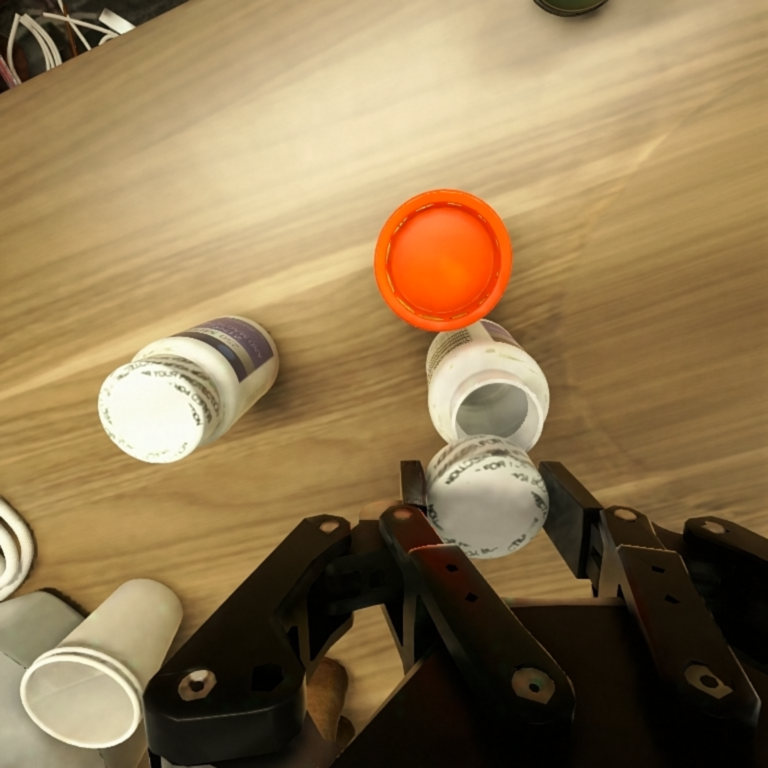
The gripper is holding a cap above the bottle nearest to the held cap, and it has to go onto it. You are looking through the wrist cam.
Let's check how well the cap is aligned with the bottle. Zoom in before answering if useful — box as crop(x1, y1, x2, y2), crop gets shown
crop(320, 300, 610, 590)
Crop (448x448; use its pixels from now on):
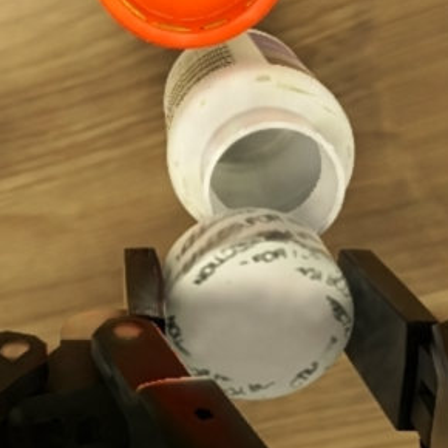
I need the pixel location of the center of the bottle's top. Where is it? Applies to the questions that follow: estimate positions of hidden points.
(273, 189)
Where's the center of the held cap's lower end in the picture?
(244, 280)
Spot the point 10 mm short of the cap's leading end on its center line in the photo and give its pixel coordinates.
(253, 306)
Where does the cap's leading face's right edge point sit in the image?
(327, 255)
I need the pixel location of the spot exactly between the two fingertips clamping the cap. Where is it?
(241, 284)
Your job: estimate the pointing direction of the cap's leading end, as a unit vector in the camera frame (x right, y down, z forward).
[0.00, -0.35, 0.94]
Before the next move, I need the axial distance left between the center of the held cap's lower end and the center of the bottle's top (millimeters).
2.8
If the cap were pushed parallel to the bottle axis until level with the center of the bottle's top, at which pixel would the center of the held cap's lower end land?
(243, 275)
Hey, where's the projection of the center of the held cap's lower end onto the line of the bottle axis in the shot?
(275, 194)
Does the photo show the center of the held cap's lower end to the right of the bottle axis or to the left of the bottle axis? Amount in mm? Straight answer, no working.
12.2 mm left
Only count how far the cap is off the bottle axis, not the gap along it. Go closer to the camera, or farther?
Closer.
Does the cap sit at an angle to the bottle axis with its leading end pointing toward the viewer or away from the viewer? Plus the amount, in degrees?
4° toward
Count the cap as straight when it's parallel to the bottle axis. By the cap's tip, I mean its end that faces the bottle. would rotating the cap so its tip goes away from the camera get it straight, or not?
yes
